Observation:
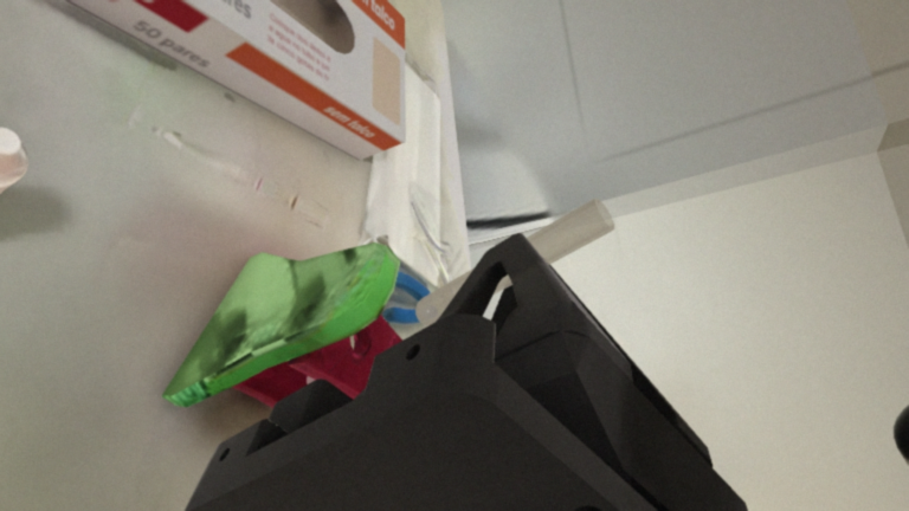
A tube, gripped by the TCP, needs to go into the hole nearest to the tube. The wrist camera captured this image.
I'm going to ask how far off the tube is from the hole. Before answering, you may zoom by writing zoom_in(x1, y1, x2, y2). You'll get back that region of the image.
zoom_in(280, 240, 480, 440)
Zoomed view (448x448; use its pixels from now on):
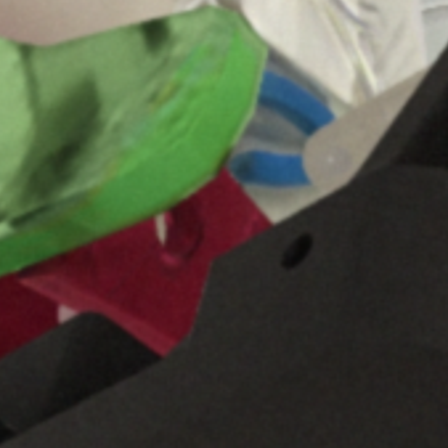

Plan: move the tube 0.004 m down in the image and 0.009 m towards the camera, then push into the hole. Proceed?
No. That move goes the wrong way. Swing the tube's rear end 15 deg down in the image and 3 deg away from the camera, pivoting on its leading end. Move the tube 0.004 m down in the image and 0.009 m away from the camera. Then guide it straight in.

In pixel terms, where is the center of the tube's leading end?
(312, 172)

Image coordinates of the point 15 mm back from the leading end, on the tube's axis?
(381, 133)

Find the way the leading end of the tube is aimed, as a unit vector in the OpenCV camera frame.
[-0.75, 0.46, 0.48]

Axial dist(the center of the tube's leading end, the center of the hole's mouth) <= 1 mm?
No

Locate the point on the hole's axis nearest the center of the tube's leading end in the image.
(347, 189)

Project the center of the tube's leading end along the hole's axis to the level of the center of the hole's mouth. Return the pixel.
(142, 205)
